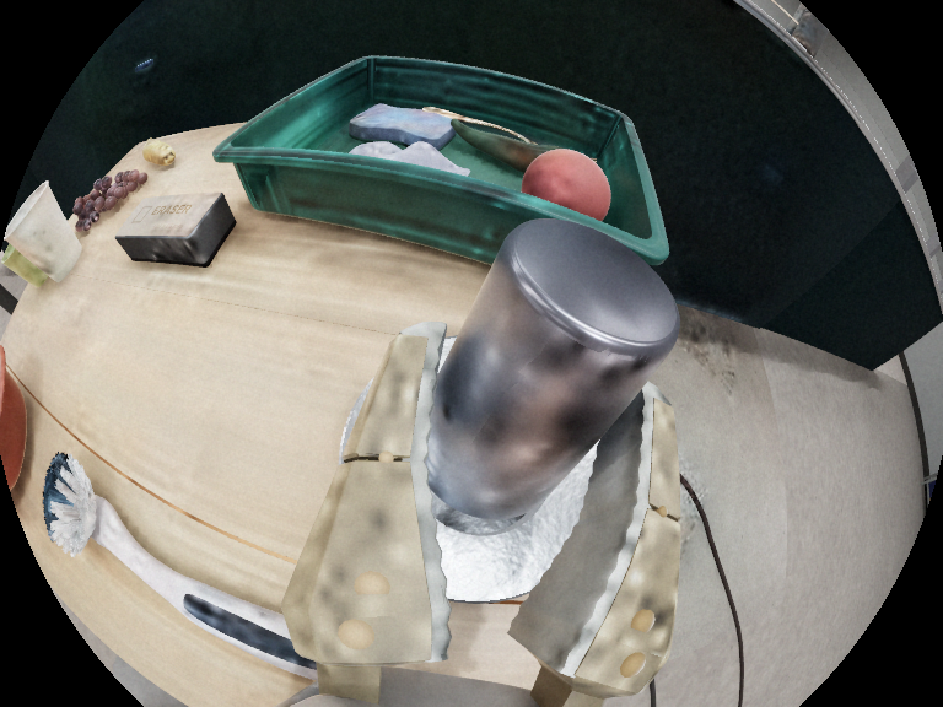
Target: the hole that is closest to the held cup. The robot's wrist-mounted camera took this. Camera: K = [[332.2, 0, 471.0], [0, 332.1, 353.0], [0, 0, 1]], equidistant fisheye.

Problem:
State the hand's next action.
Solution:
Tilt the held cup's tail end 4 degrees left and 12 degrees down in the image, pivoting on its leading end. Shift the held cup 0.0080 m down in the image. Then guide it straight in.
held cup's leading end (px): [491, 442]
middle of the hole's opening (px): [484, 462]
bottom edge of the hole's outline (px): [485, 536]
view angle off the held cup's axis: 27 degrees
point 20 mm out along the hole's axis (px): [492, 457]
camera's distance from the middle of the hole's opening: 17.3 cm

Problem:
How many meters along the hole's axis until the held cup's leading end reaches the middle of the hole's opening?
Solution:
Can't tell exactly when looking along the axis: about 0.0110 to 0.0290 m. A side view would settle it.
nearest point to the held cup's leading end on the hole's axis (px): [490, 458]
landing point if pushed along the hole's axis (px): [485, 447]
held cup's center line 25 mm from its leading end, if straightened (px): [503, 431]
